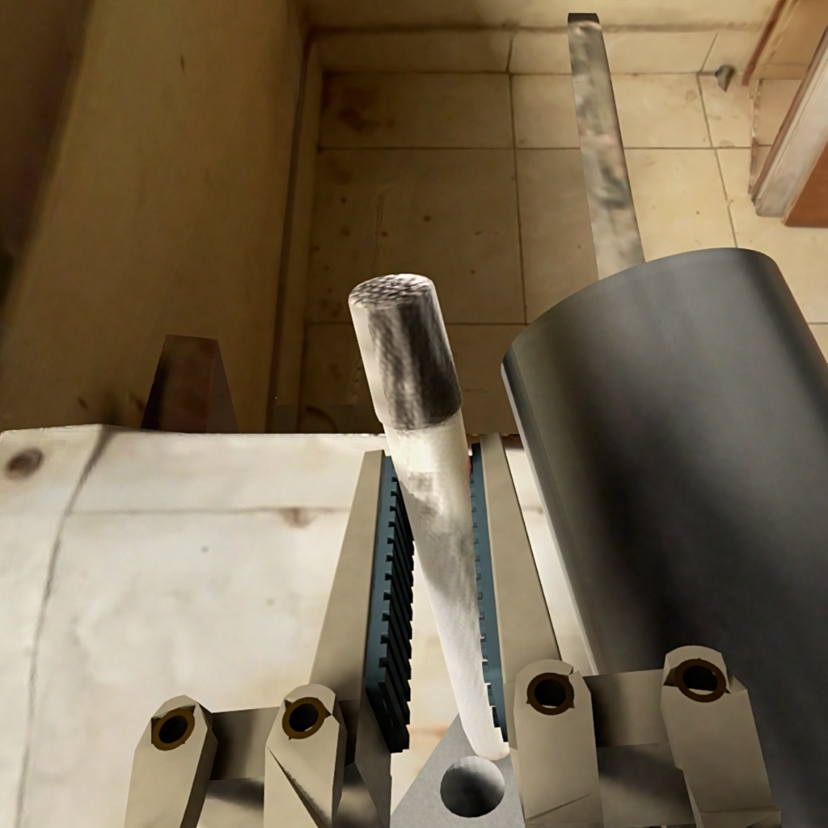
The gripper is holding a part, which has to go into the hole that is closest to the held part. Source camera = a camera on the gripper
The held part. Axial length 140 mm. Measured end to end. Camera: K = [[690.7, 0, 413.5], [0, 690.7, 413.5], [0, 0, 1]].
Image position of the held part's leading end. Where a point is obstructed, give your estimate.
(492, 739)
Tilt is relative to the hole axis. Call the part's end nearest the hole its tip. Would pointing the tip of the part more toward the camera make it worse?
No
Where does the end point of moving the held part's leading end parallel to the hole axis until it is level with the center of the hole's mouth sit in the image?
(494, 749)
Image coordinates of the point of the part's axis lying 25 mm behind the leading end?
(480, 686)
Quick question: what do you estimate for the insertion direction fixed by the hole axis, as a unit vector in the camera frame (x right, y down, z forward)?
[0.16, 0.90, 0.40]
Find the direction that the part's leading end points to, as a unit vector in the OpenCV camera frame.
[0.19, 0.82, 0.54]
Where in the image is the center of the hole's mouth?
(471, 785)
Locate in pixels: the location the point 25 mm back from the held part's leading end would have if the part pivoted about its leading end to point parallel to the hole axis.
(482, 673)
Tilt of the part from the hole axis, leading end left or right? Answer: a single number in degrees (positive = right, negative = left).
2
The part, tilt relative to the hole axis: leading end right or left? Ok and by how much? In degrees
2 degrees right
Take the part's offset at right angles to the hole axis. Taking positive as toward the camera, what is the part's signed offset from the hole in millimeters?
-10 mm
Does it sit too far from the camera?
Yes.
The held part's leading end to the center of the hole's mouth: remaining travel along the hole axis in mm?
4 mm
